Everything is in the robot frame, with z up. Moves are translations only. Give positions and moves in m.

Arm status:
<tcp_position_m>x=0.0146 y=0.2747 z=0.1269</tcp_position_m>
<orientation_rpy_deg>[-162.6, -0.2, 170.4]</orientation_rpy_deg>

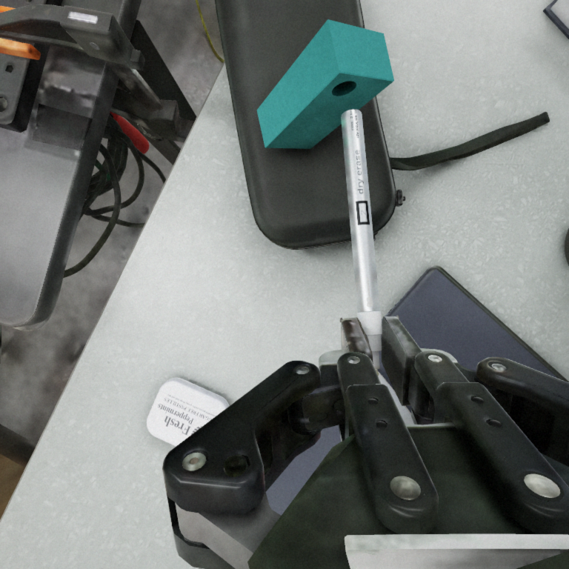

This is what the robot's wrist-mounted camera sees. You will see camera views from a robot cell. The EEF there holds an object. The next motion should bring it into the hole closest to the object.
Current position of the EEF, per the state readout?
x=0.0146 y=0.2747 z=0.1269
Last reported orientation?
[-162.6, -0.2, 170.4]
